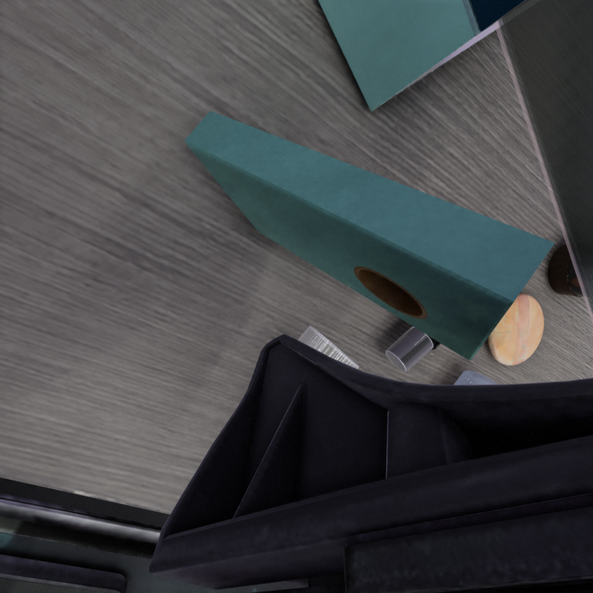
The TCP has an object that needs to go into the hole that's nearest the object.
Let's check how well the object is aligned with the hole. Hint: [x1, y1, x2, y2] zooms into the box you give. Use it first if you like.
[270, 210, 440, 380]
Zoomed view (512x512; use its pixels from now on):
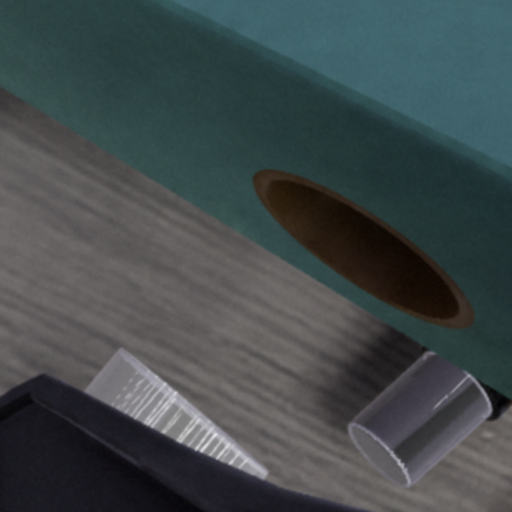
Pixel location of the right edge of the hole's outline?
(454, 317)
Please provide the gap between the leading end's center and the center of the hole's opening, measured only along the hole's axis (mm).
28.4 mm
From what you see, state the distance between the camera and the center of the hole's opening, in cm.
13.0 cm
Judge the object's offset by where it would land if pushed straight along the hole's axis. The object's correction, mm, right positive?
4.9 mm
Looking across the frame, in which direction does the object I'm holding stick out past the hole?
To the left.
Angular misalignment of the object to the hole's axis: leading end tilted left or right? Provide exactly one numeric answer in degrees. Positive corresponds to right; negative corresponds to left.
+3
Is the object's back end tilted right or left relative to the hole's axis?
left
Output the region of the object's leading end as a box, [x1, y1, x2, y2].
[121, 346, 269, 471]
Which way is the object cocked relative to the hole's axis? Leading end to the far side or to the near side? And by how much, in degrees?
near side, 3°
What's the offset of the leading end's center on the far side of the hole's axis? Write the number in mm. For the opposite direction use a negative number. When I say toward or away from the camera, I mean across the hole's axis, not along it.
+8.9
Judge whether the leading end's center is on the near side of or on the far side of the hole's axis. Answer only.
far side
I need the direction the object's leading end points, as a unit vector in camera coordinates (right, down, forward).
[0.64, -0.77, 0.02]
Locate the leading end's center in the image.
(194, 408)
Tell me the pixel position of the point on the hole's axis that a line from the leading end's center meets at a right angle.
(226, 428)
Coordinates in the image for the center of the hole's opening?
(357, 250)
